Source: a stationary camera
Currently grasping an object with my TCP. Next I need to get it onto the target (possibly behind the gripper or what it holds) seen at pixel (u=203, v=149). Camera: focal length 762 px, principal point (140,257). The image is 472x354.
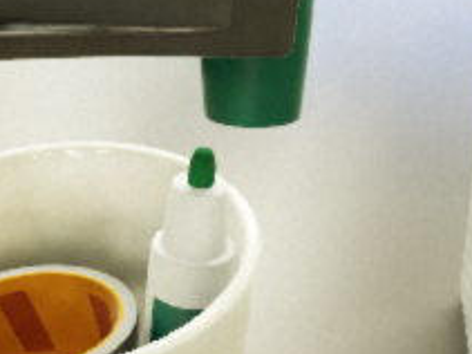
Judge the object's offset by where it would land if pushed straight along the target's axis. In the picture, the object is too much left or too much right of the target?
Too much right

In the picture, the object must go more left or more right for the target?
More left

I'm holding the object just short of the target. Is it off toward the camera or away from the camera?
It's off toward the camera.

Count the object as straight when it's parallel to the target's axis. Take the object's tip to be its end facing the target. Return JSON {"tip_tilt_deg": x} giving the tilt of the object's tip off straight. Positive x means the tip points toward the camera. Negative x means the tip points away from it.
{"tip_tilt_deg": 11}
